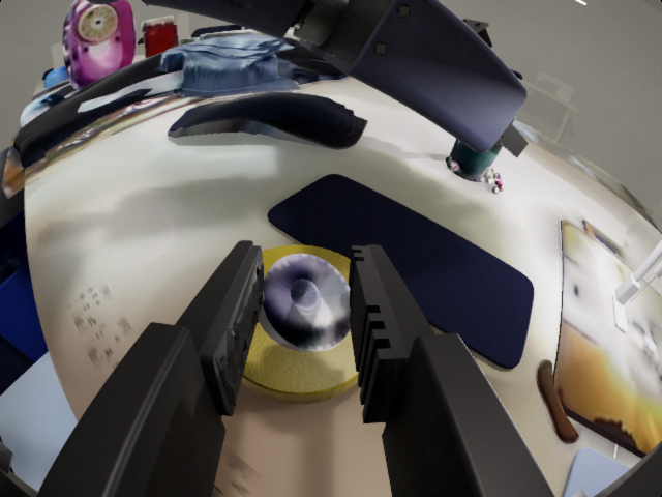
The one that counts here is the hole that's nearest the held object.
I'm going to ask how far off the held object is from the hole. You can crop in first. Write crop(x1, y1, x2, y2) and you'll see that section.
crop(160, 207, 450, 497)
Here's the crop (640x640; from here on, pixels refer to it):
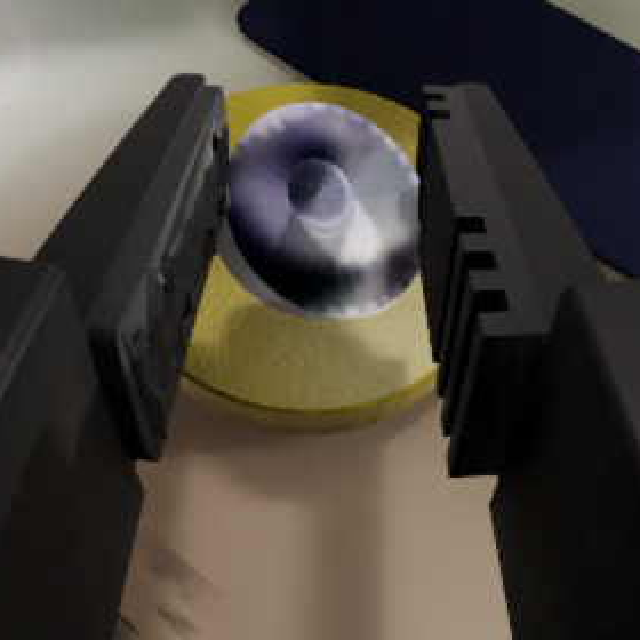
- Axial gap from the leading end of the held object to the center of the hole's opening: 23 mm

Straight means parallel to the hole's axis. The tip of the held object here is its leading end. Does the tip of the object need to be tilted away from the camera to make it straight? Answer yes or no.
no

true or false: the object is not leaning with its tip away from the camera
false
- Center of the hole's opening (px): x=307, y=221
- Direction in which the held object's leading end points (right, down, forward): [-0.05, 0.31, 0.95]
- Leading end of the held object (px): x=331, y=221

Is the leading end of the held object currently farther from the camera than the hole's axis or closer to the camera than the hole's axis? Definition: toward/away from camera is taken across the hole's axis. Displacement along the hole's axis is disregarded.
Closer

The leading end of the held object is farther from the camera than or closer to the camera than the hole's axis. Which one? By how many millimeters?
Closer, 15 mm
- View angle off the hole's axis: 32°

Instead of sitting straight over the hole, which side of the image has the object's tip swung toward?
Right

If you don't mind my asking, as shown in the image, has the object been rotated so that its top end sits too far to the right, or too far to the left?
Its top end sits 3° too far to the left.
